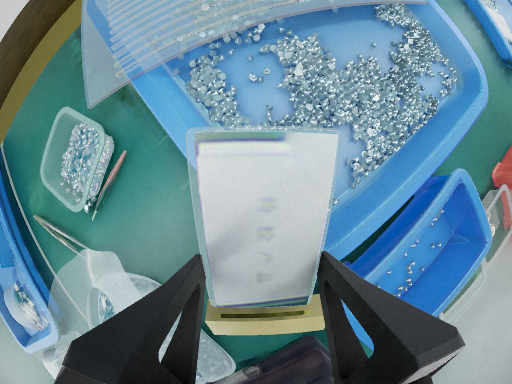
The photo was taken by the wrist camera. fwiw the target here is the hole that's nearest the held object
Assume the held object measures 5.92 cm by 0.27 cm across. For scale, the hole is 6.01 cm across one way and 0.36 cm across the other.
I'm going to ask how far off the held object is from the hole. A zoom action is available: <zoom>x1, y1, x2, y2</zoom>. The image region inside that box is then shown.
<zoom>140, 100, 420, 380</zoom>
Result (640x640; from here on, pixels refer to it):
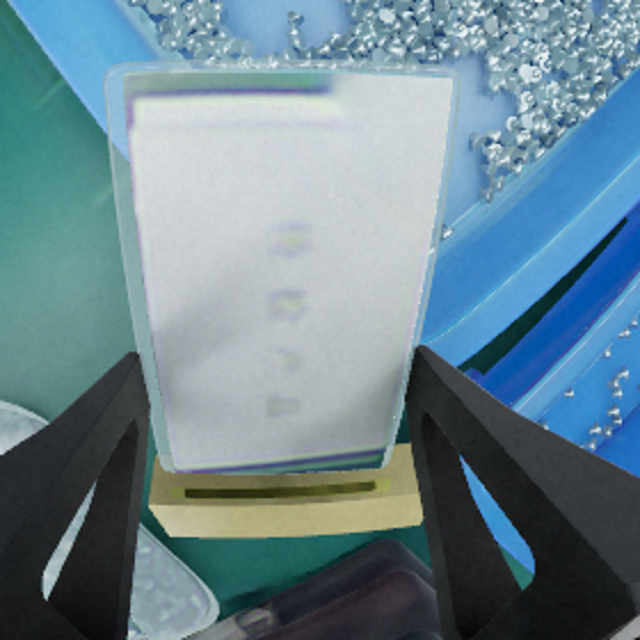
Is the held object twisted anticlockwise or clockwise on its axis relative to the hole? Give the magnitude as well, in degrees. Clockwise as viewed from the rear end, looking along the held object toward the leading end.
1° anticlockwise
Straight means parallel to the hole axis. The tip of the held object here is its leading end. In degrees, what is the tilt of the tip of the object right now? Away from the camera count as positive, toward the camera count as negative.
-9°
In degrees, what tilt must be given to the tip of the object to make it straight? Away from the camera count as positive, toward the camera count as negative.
+9°
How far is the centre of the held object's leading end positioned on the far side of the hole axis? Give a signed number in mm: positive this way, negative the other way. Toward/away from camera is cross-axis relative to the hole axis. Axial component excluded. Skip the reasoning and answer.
-7
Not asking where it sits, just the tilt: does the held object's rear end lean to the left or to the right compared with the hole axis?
right
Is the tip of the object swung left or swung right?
It's swung left.
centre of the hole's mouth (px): (279, 492)
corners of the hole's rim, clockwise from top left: (184, 488), (375, 480), (376, 490), (183, 498)
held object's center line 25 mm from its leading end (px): (277, 408)
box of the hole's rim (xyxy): [183, 480, 376, 498]
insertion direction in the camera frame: [0.08, 0.82, 0.57]
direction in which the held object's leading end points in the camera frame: [-0.01, 0.90, 0.43]
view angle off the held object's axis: 36°
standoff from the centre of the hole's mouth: 29 mm
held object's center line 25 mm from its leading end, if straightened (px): (267, 423)
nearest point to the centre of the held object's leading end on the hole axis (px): (273, 450)
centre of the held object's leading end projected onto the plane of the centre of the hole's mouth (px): (281, 511)
